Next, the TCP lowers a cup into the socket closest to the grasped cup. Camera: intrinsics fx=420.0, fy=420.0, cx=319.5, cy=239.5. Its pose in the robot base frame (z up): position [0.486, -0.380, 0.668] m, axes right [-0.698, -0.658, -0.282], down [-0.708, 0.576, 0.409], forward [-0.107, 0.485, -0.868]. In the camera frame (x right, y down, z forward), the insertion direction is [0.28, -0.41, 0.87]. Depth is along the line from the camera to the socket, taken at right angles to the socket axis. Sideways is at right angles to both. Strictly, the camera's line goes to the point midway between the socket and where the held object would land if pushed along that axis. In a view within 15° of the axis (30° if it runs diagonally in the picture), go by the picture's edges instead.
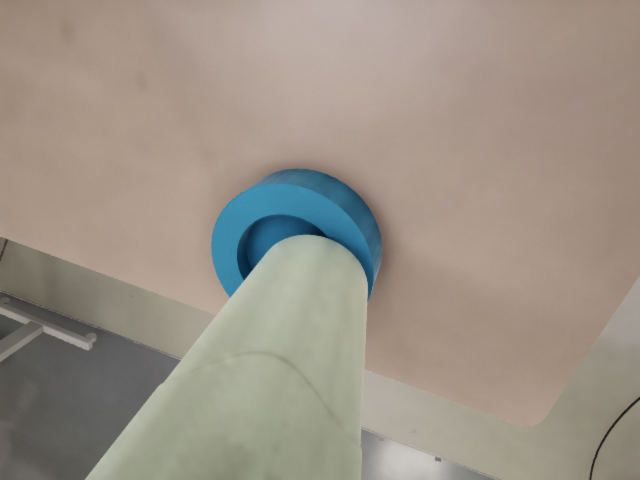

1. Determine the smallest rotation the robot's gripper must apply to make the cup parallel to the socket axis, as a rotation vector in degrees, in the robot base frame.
[-2, 6, 0]
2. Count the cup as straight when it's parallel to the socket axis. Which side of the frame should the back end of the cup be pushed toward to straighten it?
Left
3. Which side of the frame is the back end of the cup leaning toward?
Right
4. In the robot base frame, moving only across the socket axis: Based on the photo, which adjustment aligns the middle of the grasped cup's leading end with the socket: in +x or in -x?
+x
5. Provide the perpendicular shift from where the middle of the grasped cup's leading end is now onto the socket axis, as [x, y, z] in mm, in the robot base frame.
[16.6, 6.9, 0.0]
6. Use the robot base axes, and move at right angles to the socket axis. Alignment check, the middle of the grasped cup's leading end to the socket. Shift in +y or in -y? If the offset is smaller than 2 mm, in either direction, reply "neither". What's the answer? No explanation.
+y
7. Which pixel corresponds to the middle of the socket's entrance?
(288, 266)
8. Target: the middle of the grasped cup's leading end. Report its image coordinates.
(312, 282)
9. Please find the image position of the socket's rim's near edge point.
(314, 225)
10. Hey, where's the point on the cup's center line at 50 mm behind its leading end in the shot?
(292, 336)
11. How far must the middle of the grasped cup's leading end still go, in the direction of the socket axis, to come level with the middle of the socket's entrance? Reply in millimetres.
3.0 mm
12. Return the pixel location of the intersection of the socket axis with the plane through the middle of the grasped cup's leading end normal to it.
(286, 269)
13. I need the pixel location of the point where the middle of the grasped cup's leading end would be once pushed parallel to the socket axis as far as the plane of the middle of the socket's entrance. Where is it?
(314, 279)
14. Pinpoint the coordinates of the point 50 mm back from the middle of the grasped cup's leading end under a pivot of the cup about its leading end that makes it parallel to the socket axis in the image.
(283, 331)
